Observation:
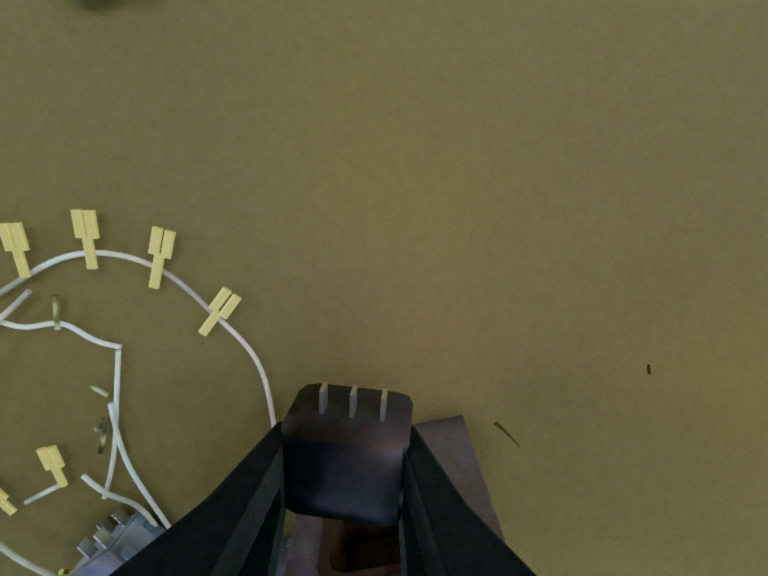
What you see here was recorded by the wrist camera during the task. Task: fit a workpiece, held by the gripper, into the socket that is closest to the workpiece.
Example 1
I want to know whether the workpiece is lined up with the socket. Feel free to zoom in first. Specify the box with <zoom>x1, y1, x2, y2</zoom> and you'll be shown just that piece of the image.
<zoom>250, 316, 510, 576</zoom>
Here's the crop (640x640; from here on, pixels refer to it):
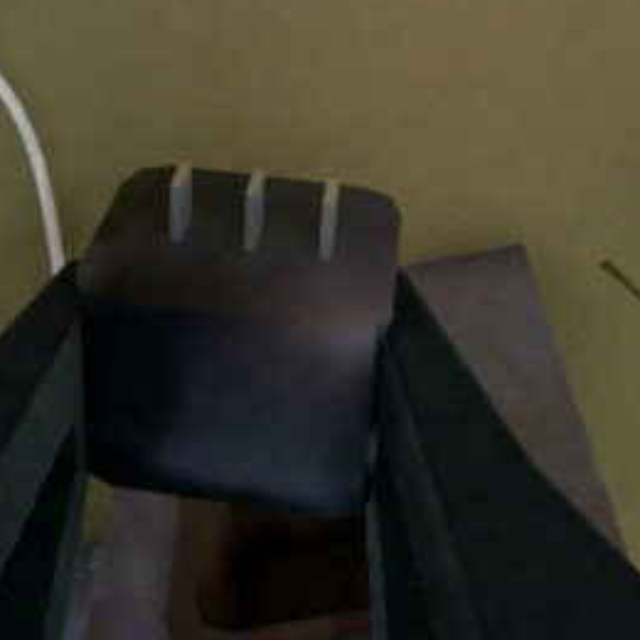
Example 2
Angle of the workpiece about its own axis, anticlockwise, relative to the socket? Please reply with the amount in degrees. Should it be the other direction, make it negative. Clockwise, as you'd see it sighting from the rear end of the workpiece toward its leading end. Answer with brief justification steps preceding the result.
Across its leading end, its midline runs from [106, 394] to [381, 432]
Matched to the socket, that would run from [101, 410] to [381, 416]
So it's rolled about 8° clockwise
Final answer: -8
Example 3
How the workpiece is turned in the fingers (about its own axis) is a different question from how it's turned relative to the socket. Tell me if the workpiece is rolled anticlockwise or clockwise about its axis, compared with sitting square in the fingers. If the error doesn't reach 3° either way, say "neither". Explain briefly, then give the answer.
Across its leading end, its midline runs from [106, 394] to [381, 432]
Square in the fingers, that would run from [101, 410] to [381, 415]
So it's rolled about 9° clockwise
Final answer: clockwise
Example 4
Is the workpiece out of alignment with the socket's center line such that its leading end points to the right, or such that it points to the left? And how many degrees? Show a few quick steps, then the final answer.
Leading end at [242, 413]
20 mm back along its center line: [247, 249]
If it were straight, that would be at [195, 245]
The difference has a component of 49.5 px to the right
At about 10.74 px/mm, that's 49.5 / 10.74 = 4.6 mm
Its rear end leans asin(4.6 / 20) = 13° that way, so its leading end points to the left
Final answer: left, 13°
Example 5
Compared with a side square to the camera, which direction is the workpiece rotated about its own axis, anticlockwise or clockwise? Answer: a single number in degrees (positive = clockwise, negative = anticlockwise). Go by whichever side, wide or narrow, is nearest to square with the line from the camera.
10
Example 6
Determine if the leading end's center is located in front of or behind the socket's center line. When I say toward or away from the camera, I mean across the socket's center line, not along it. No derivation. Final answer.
in front
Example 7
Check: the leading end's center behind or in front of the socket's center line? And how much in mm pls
in front, 10.0 mm
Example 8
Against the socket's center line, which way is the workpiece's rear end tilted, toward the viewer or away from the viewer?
toward
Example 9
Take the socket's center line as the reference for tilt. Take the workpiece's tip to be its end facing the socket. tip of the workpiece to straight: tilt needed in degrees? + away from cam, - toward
-7°
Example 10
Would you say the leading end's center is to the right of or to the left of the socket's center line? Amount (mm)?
left, 5.7 mm
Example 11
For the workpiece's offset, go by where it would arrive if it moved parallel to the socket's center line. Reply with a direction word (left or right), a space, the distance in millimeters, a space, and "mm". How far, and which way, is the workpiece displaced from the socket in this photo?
left 5.7 mm
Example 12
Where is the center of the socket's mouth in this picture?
[327, 523]
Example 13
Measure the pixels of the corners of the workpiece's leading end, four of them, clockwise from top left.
[136, 323], [388, 355], [373, 524], [70, 480]
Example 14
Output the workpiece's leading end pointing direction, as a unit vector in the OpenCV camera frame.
[-0.05, 0.93, 0.35]
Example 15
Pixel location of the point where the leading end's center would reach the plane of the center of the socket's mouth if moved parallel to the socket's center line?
[299, 613]
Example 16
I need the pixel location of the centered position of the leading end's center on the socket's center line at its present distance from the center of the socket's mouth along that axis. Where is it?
[278, 334]
